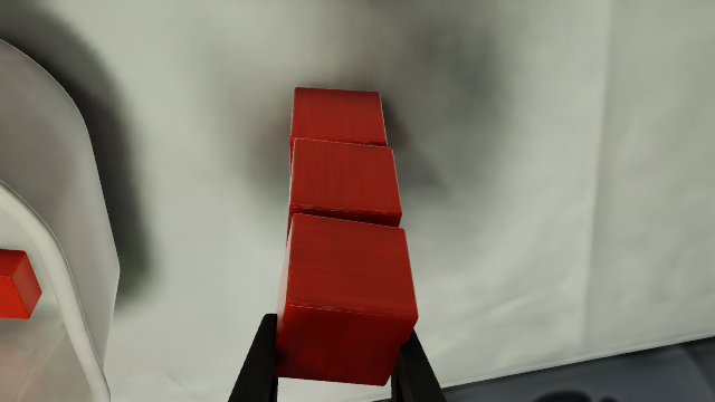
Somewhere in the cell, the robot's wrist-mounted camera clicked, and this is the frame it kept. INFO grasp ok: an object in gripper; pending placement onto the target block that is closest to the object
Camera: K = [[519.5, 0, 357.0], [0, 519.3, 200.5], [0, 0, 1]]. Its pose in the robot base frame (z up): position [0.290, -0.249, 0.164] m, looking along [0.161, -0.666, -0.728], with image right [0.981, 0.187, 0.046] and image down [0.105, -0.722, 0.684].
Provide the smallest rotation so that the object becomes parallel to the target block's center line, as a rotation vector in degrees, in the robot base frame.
[3, 1, 0]
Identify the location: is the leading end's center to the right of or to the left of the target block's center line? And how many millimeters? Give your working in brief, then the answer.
Leading end at [339, 257], target block at [340, 247]
Gap along the axis ≈ 2.6 mm
Pushed straight on, it lands at [339, 251]
Its miss has a component of 1.0 px to the left
Scale that way ≈ 3.39 px/mm
Offset = 1.0 / 3.39 = 0.3 mm
Final answer: Left, 0.3 mm
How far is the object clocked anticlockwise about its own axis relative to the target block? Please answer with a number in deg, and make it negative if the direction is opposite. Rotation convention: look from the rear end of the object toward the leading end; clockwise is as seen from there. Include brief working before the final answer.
Across its leading end, its midline runs from [285, 250] to [391, 264]
Matched to the target block, that would run from [285, 253] to [392, 262]
So it's rolled about 4° clockwise
Final answer: -4
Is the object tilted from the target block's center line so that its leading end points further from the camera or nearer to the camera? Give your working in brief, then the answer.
Leading end at [339, 257]
30 mm back along its center line: [340, 346]
If it were straight, that would be at [341, 349]
The difference has a component of 3.0 px nearer to the camera
At about 2.15 px/mm, that's 3.0 / 2.15 = 1.4 mm
Its rear end leans asin(1.4 / 30) = 3° that way, so its leading end points further from the camera
Final answer: Further
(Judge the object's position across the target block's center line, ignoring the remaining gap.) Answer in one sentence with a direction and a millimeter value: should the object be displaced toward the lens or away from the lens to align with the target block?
It should be displaced 1.6 mm toward the lens.
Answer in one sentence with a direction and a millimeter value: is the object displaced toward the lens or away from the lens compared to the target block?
It is displaced 1.6 mm away from the lens.
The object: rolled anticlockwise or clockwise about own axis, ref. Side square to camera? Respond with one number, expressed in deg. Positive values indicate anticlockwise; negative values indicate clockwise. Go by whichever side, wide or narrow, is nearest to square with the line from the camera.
-12
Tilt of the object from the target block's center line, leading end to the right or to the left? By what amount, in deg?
Right, 1°
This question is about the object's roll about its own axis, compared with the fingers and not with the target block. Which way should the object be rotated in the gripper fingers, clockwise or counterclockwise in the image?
Counterclockwise
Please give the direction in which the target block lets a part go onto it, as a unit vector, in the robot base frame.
[0.00, 0.00, -1.00]
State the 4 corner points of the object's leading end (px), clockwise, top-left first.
[293, 210], [406, 226], [378, 298], [278, 286]
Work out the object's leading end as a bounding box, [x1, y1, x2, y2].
[278, 210, 406, 298]
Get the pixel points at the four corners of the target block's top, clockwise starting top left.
[289, 204], [404, 213], [382, 284], [282, 278]
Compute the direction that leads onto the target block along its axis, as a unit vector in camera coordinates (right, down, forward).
[-0.05, -0.68, 0.73]
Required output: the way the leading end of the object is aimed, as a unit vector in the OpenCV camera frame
[-0.04, -0.65, 0.76]
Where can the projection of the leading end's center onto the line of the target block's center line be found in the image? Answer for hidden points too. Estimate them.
[340, 254]
